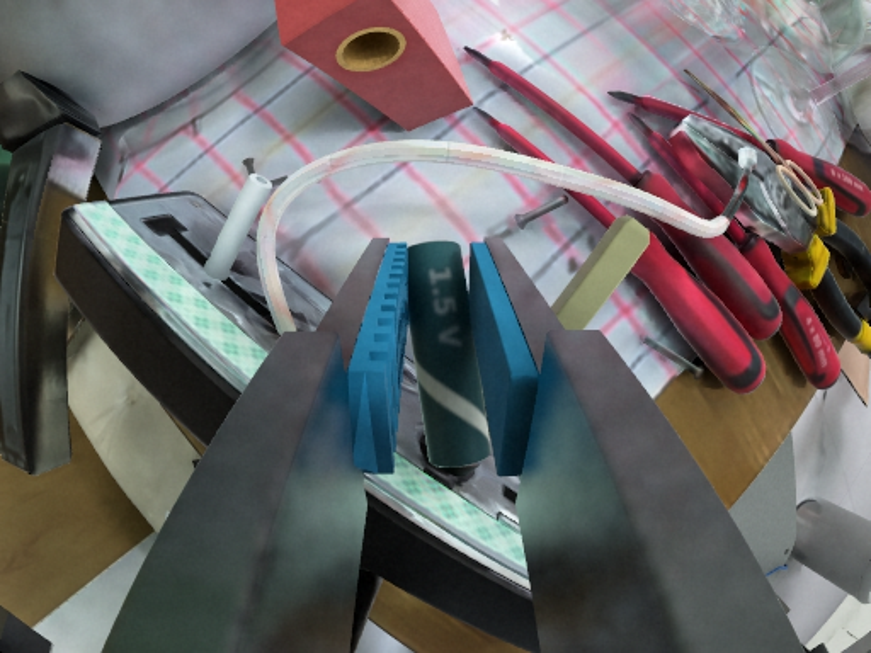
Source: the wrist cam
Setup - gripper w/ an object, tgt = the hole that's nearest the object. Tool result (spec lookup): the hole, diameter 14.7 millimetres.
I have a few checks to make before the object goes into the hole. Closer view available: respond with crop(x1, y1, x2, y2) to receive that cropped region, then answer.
crop(170, 0, 710, 540)
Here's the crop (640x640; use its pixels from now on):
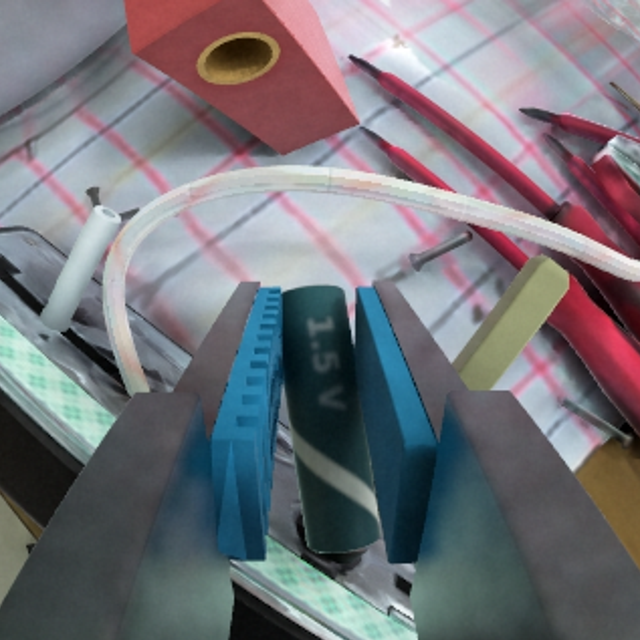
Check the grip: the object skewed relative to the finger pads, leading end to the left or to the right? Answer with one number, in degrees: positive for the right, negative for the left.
-8
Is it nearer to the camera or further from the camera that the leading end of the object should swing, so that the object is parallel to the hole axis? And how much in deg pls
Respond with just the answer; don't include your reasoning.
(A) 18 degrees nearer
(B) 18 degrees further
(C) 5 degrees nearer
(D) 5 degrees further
C
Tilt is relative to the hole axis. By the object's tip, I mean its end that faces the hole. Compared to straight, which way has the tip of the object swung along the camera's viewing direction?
Away from the camera
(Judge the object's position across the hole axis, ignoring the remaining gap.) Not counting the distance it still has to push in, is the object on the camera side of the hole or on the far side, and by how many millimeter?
On the far side, 1.7 mm.
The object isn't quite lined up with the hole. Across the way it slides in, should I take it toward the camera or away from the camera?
toward
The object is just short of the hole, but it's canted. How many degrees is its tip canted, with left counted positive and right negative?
-7°
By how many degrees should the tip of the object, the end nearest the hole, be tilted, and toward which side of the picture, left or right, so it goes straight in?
7° to the left
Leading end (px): (308, 294)
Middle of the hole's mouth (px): (238, 59)
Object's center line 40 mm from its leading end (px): (339, 509)
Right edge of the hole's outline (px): (272, 50)
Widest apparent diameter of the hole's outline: 70 px
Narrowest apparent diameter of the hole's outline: 40 px
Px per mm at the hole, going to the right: 4.7
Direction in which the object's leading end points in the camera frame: [-0.14, -0.99, 0.07]
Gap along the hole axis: 54.6 mm
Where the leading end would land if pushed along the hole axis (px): (241, 63)
